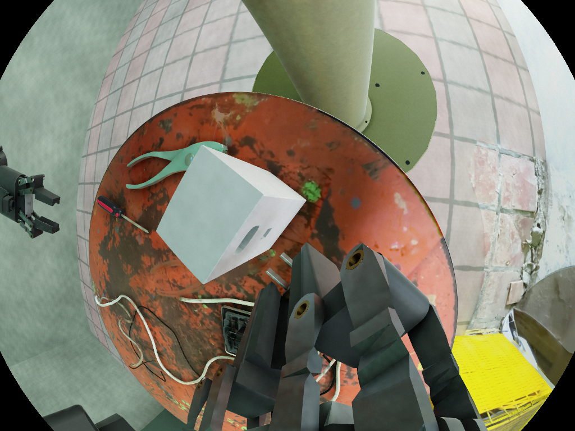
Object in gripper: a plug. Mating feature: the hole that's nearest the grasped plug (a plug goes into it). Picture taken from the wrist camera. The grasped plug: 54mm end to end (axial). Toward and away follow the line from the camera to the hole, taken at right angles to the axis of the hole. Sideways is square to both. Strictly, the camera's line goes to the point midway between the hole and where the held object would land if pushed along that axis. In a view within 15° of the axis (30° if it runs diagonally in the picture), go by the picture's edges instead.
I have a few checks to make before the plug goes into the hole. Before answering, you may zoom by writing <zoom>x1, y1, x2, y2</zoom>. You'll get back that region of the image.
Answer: <zoom>210, 190, 310, 290</zoom>
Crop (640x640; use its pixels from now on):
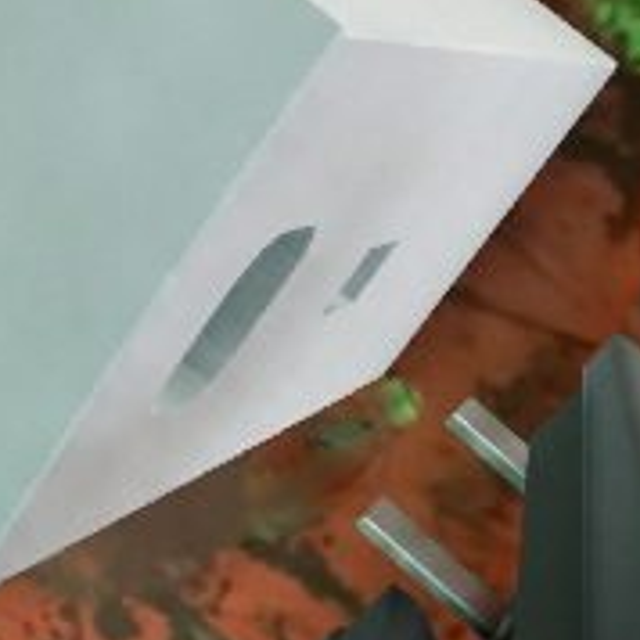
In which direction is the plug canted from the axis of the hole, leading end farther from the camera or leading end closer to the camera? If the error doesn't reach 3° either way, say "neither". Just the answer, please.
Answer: closer
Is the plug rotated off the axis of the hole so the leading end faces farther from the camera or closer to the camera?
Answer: closer
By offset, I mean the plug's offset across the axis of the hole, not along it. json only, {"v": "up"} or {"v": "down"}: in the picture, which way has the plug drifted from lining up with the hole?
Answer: {"v": "up"}
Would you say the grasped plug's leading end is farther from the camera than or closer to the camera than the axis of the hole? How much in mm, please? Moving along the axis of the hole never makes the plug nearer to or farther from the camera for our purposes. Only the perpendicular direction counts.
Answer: 2 mm closer
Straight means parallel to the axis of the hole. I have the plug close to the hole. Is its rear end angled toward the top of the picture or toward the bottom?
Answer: Bottom
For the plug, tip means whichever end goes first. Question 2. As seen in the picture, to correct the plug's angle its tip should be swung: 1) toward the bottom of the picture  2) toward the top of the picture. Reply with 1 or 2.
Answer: 1
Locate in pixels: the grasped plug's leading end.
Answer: [412, 460]
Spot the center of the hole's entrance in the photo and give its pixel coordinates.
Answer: [233, 321]
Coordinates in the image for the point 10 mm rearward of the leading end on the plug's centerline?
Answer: [495, 534]
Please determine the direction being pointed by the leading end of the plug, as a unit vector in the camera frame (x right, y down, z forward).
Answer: [-0.75, -0.65, 0.12]
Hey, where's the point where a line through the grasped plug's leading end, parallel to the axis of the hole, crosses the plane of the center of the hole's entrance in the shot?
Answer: [237, 308]
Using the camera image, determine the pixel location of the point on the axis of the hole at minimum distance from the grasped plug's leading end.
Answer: [405, 471]
